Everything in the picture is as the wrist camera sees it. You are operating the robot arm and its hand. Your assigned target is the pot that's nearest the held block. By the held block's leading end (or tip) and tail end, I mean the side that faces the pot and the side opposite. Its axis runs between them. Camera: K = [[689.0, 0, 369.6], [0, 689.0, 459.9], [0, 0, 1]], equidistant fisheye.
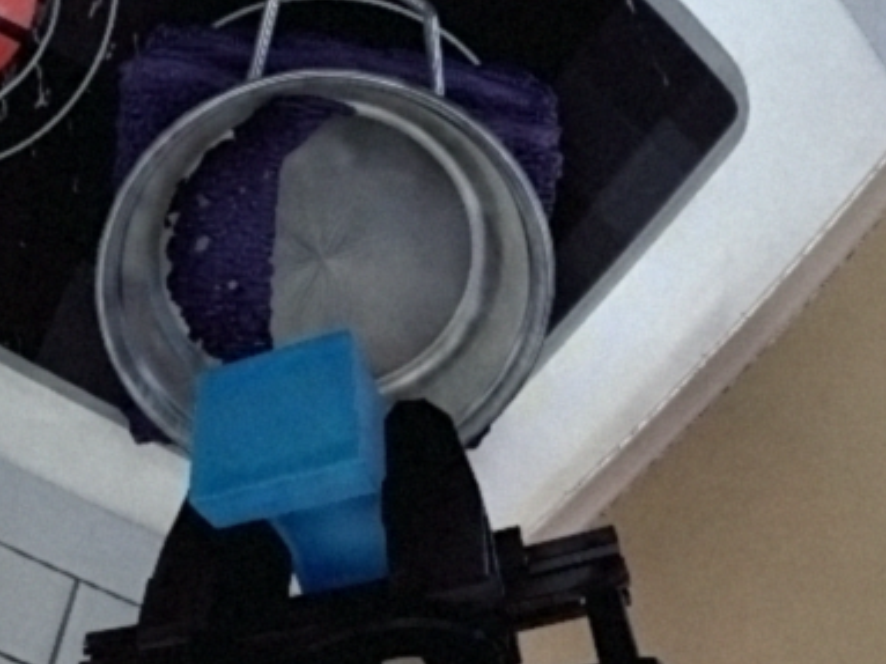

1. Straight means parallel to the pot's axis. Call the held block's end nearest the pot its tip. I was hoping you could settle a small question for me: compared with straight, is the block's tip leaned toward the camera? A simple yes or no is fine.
Yes
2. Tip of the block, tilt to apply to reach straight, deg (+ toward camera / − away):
-19°
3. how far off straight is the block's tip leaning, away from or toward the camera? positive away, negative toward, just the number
-19°
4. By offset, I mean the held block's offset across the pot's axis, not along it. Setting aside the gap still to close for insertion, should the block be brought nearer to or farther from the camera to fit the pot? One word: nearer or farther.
nearer
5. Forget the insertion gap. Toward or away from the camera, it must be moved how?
Toward the camera
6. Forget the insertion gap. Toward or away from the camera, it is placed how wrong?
Too far away from the camera
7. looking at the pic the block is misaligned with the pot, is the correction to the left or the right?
to the right
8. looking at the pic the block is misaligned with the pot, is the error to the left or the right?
to the left
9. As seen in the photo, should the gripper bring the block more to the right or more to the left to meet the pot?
It should bring it more to the right.
